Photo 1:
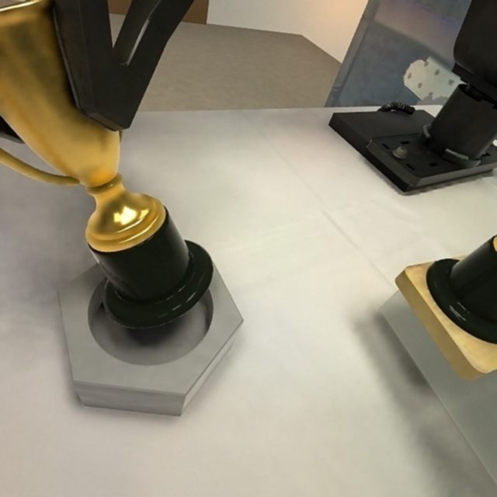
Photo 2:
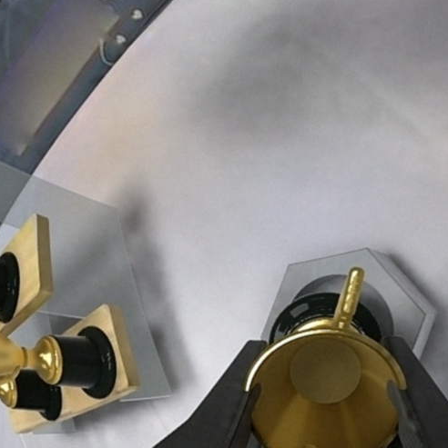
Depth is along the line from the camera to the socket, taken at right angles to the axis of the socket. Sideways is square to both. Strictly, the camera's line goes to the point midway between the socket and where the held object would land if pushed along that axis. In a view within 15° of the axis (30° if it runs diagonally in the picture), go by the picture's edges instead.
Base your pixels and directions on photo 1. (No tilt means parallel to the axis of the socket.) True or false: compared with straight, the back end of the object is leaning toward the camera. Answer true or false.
false
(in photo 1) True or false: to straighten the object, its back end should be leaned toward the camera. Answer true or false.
true
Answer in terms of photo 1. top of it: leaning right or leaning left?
left
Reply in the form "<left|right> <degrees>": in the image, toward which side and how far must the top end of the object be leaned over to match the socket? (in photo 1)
right 22.7
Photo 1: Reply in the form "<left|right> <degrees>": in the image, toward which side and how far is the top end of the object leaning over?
left 22.7
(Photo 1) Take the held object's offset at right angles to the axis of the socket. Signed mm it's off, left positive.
-2.0 mm
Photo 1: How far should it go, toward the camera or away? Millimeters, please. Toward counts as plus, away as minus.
+5.9 mm
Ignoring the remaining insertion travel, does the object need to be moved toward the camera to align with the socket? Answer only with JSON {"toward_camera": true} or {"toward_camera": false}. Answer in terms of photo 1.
{"toward_camera": true}
